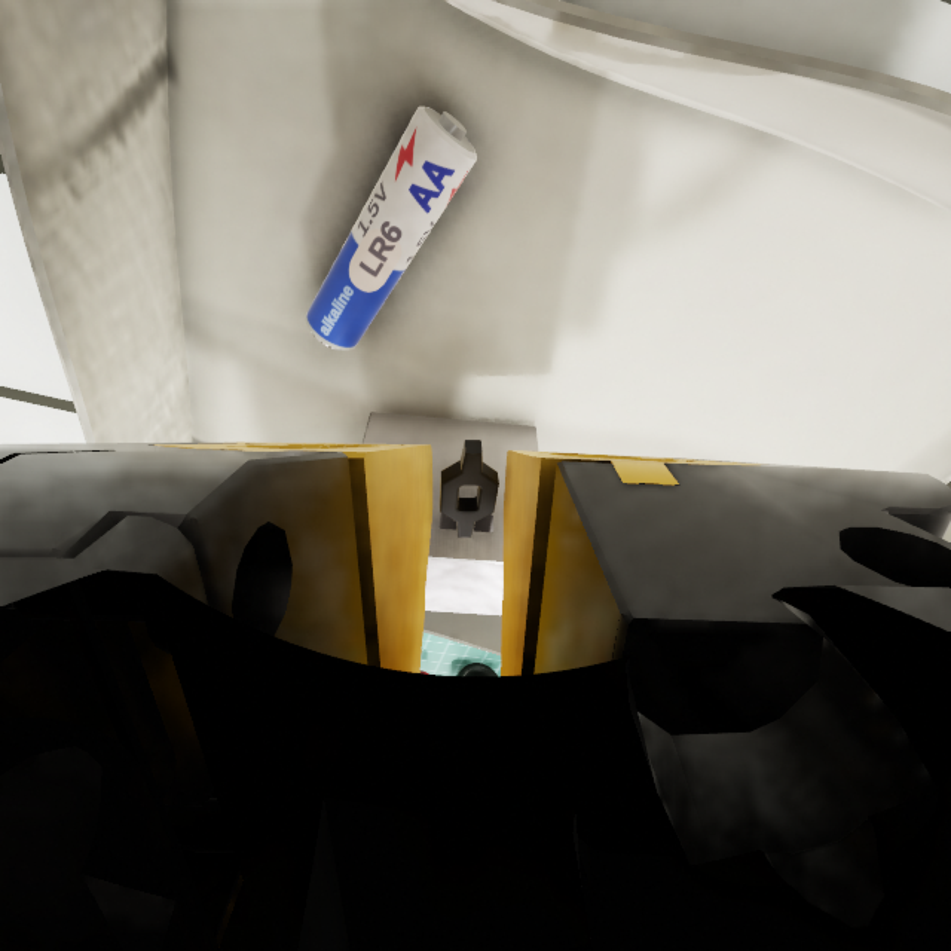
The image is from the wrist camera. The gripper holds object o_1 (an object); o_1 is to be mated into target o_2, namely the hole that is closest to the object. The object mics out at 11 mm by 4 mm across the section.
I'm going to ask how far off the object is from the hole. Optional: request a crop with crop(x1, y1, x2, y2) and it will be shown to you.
crop(320, 400, 550, 630)
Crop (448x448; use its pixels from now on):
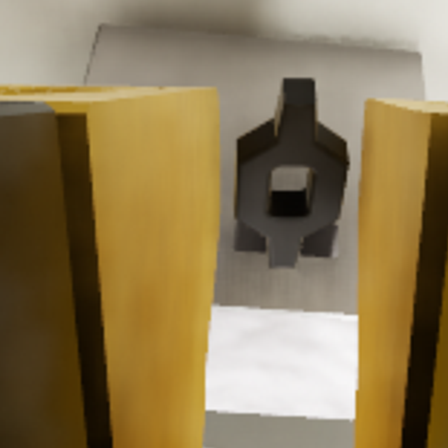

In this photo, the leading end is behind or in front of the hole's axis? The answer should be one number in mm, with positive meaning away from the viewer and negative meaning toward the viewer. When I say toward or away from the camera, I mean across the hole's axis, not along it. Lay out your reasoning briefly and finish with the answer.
Leading end at (281, 255), hole at (286, 236)
Gap along the axis ≈ 5.1 mm
Pushed straight in, it lands at (277, 284)
Its miss has a component of 47.9 px toward the viewer
Scale that way ≈ 6.74 px/mm
Offset = 47.9 / 6.74 = 7.1 mm
So: -7.1

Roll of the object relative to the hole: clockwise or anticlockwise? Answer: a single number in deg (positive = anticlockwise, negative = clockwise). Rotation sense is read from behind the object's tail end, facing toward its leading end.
4

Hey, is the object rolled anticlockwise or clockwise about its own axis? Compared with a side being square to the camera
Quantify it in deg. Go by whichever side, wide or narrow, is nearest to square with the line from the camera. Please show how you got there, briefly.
Across its leading end, its midline runs from (266, 255) to (296, 255)
Square to the camera, that would run from (266, 253) to (296, 257)
So it's rolled about 8° anticlockwise
So: anticlockwise, 8 deg

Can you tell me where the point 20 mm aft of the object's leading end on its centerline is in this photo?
(296, 121)

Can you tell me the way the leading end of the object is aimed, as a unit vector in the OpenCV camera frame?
[-0.09, 0.72, 0.69]

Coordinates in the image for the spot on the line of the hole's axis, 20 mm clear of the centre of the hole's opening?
(303, 112)

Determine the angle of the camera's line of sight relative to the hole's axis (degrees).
40 deg

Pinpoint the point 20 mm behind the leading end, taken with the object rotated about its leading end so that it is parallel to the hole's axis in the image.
(298, 122)

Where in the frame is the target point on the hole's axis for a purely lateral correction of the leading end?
(290, 208)
